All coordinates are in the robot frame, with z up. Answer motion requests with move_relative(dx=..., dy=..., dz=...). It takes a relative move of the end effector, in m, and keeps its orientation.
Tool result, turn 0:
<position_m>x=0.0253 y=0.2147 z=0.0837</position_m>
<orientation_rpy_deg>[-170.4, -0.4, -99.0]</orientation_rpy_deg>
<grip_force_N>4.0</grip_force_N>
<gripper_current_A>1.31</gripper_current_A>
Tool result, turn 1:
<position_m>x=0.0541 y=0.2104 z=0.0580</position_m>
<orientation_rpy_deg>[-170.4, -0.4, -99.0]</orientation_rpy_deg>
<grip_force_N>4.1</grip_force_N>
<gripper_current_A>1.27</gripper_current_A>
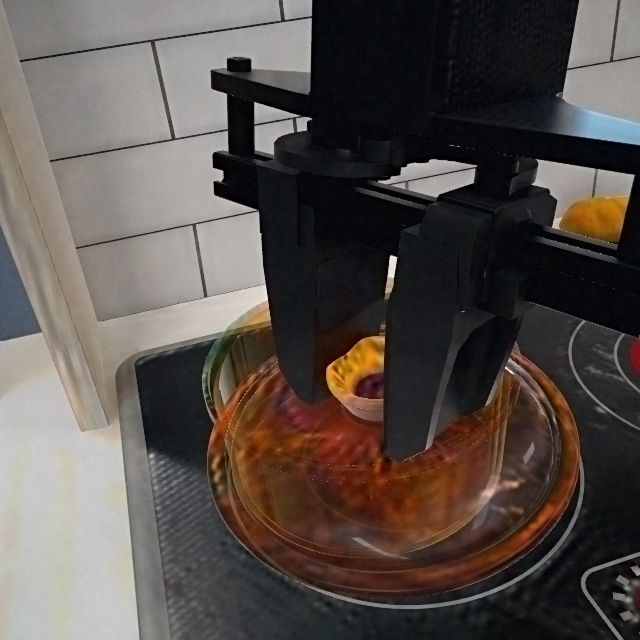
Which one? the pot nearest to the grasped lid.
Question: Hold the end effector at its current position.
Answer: move_relative(dx=0.0000, dy=0.0000, dz=0.0000)

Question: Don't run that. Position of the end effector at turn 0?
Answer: x=0.0253 y=0.2147 z=0.0837

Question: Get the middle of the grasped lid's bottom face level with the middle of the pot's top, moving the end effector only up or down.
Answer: move_relative(dx=0.0000, dy=0.0000, dz=-0.0055)

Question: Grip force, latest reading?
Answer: 4.1 N
